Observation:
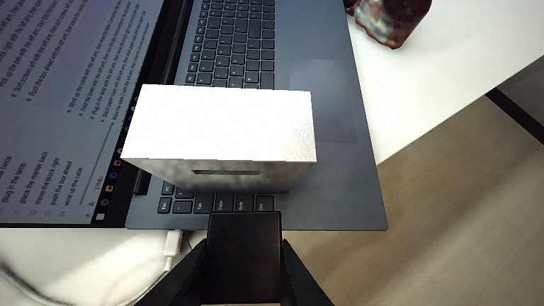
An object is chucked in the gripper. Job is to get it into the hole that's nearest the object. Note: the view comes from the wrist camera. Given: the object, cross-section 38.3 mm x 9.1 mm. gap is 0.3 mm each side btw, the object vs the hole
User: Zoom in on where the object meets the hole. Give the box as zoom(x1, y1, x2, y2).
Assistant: zoom(140, 86, 360, 306)
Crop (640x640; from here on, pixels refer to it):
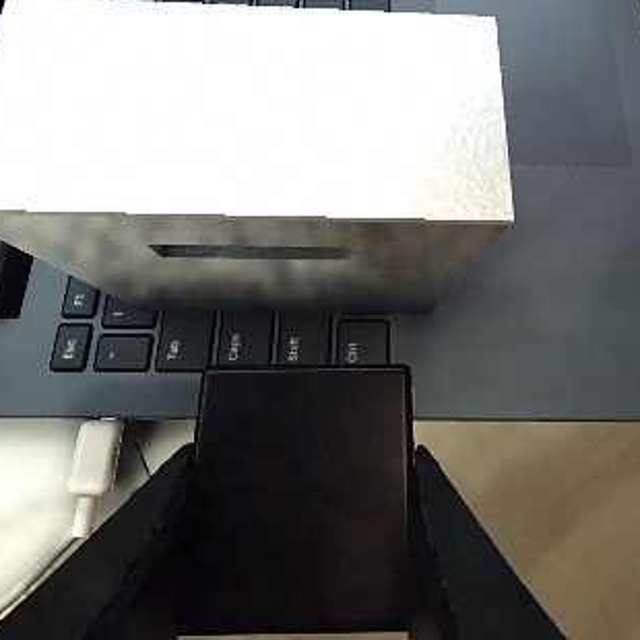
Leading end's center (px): [309, 366]
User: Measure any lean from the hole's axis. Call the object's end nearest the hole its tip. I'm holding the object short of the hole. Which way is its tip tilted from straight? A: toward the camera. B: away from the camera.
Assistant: B
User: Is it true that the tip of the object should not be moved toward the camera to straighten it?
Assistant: No
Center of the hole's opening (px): [254, 252]
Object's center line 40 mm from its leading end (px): [297, 628]
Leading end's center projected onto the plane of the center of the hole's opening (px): [314, 254]
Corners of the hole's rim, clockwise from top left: [145, 244], [352, 247], [351, 260], [161, 257]
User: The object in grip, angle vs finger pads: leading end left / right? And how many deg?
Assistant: 0°
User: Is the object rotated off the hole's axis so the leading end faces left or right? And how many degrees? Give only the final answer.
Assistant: 0°
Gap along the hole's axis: 0.022 m
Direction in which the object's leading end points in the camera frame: [-0.01, -0.91, 0.41]
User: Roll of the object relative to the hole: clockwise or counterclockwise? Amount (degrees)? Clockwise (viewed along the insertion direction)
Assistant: Counterclockwise, 2°
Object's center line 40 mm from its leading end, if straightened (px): [297, 623]
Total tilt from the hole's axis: 3°
